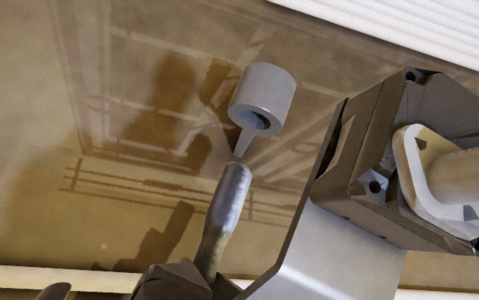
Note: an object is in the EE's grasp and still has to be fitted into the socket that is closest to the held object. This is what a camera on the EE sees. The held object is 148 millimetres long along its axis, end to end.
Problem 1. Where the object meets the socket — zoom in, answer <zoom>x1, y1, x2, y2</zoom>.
<zoom>130, 80, 350, 300</zoom>
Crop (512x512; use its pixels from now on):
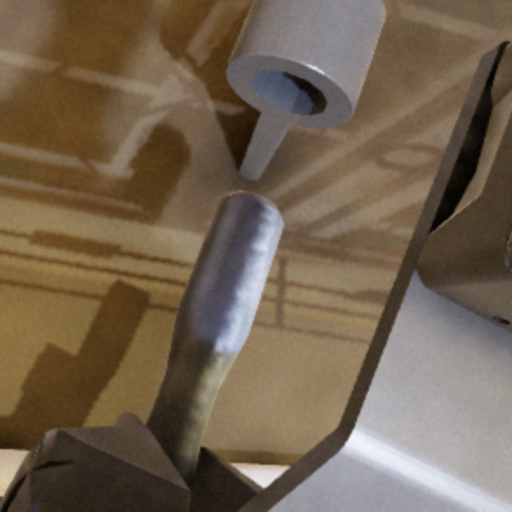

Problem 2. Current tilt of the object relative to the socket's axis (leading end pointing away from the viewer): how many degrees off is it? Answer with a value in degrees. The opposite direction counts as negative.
+12

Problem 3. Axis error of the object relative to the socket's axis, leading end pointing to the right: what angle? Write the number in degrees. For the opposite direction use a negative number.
-1

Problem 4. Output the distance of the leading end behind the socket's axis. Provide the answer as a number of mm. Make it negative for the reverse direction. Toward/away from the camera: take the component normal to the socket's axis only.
-3

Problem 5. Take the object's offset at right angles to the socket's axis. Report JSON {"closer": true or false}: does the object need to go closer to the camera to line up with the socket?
{"closer": false}

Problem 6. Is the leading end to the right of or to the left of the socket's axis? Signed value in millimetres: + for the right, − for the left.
+2

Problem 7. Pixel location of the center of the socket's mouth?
(288, 93)

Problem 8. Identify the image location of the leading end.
(252, 206)

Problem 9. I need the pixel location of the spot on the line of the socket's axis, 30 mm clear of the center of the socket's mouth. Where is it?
(249, 196)

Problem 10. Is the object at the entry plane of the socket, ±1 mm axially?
No

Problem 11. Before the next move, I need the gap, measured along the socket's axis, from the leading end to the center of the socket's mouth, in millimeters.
33

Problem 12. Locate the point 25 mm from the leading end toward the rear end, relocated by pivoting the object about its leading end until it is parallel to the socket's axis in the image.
(216, 303)

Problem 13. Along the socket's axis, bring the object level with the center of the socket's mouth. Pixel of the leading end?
(296, 90)
